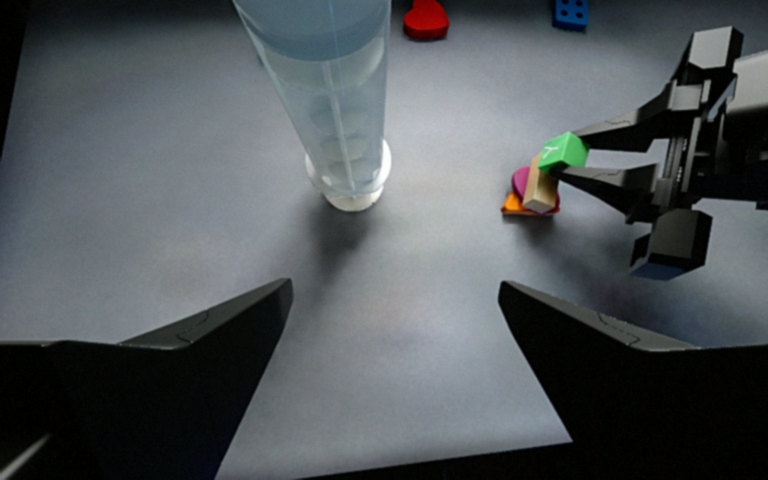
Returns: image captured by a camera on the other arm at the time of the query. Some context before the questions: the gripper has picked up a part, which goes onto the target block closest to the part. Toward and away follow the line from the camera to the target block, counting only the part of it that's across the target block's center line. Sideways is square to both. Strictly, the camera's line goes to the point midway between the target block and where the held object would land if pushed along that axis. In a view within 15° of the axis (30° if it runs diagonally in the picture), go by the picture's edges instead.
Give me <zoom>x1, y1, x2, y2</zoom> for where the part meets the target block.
<zoom>490, 120, 630, 260</zoom>
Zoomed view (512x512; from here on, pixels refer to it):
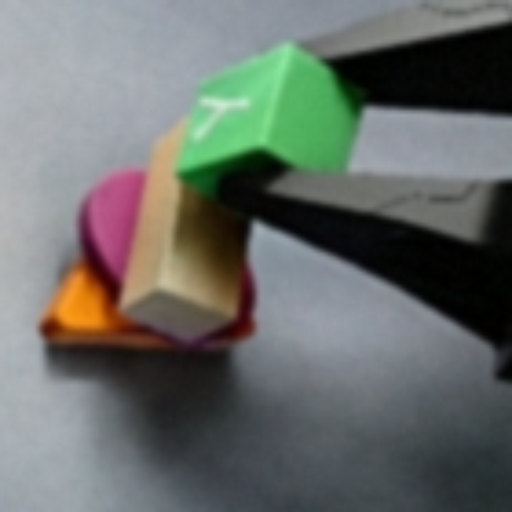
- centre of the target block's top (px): [217, 211]
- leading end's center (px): [223, 152]
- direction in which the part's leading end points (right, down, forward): [-0.28, 0.02, 0.96]
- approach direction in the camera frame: [-0.03, 0.20, 0.98]
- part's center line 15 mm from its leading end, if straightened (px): [260, 123]
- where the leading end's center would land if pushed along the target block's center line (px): [202, 167]
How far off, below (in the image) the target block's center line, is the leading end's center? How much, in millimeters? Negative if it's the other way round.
-12.4
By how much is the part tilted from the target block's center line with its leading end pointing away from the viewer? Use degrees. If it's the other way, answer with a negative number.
-7
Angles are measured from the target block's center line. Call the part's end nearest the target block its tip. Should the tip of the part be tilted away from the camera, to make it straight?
Yes
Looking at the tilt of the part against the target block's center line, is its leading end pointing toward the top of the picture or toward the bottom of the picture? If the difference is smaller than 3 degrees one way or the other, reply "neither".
up
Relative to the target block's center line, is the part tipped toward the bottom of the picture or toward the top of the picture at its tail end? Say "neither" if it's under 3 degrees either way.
down
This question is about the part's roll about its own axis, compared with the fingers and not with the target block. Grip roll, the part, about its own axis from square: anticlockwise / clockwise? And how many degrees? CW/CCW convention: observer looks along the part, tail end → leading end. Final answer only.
clockwise, 2 degrees
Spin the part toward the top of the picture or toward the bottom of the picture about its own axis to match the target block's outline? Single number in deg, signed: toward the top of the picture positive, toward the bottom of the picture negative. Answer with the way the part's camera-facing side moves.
-2
